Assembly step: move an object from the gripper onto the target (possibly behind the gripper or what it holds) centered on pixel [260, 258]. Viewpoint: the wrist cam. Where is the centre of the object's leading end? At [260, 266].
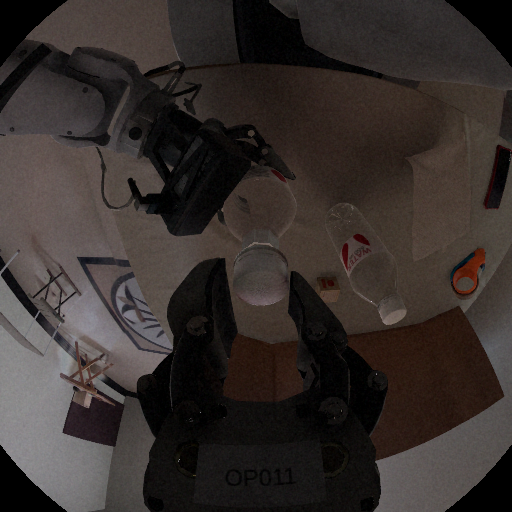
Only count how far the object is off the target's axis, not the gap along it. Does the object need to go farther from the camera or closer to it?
Farther from the camera, by 4.9 mm.
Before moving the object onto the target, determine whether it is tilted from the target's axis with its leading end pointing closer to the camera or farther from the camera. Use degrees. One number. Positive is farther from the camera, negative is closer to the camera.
-2
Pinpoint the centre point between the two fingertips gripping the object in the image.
[260, 274]
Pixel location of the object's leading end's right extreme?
[287, 266]
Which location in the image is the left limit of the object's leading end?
[233, 266]
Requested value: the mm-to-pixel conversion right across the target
1.5
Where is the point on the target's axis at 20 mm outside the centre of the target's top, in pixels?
[260, 278]
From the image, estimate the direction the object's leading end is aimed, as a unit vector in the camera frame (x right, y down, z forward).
[0.01, -0.66, 0.75]
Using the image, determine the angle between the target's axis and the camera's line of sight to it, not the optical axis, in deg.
40°
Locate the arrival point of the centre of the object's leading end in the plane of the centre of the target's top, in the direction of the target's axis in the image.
[260, 252]
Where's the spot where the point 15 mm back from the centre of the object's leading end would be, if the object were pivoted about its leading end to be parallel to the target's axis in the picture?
[260, 283]
